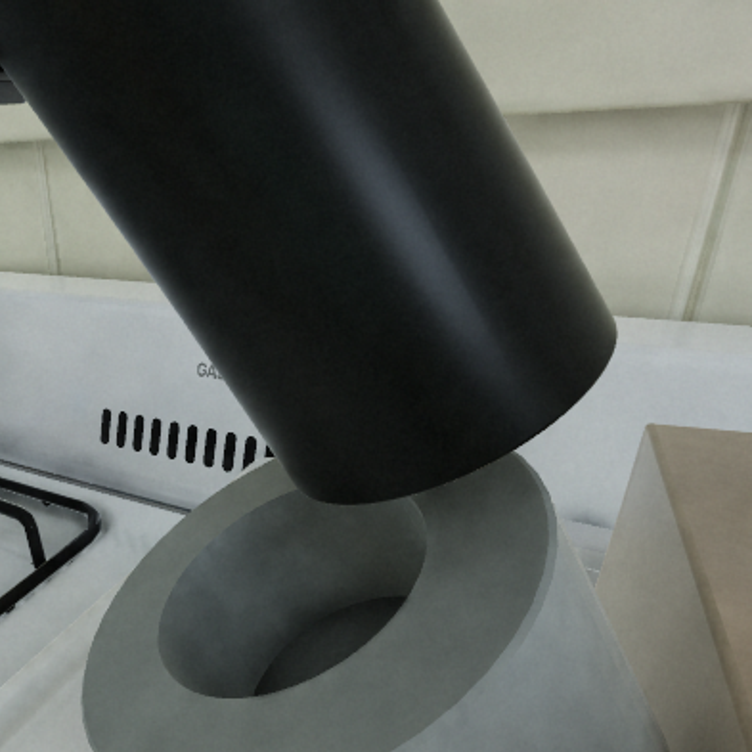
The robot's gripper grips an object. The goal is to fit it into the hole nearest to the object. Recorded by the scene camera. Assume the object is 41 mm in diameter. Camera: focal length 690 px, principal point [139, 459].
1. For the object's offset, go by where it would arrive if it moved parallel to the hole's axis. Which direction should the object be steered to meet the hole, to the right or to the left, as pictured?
It should be steered to the left.
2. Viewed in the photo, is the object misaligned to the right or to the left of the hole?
Right
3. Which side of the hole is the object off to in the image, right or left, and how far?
Right, 29.2 mm
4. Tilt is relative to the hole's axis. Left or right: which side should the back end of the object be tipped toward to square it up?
Right
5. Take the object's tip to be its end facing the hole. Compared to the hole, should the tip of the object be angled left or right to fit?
Left.
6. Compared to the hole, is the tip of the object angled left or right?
Right.
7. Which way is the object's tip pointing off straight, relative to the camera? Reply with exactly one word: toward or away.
toward
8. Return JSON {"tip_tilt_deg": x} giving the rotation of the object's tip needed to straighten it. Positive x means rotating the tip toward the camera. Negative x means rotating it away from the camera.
{"tip_tilt_deg": -3.6}
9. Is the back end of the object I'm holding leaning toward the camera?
No.
